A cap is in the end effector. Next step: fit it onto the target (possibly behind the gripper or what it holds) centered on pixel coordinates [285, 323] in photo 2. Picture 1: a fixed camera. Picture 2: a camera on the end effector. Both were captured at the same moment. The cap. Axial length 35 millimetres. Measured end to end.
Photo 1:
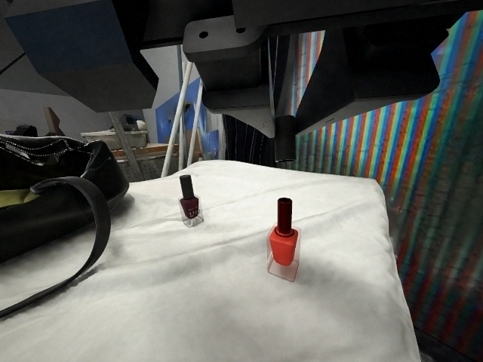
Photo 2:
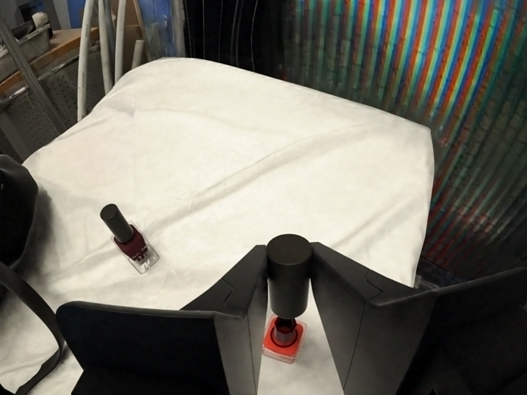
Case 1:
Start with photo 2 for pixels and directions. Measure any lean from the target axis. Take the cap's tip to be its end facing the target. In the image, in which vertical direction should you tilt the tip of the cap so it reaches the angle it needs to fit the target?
Up
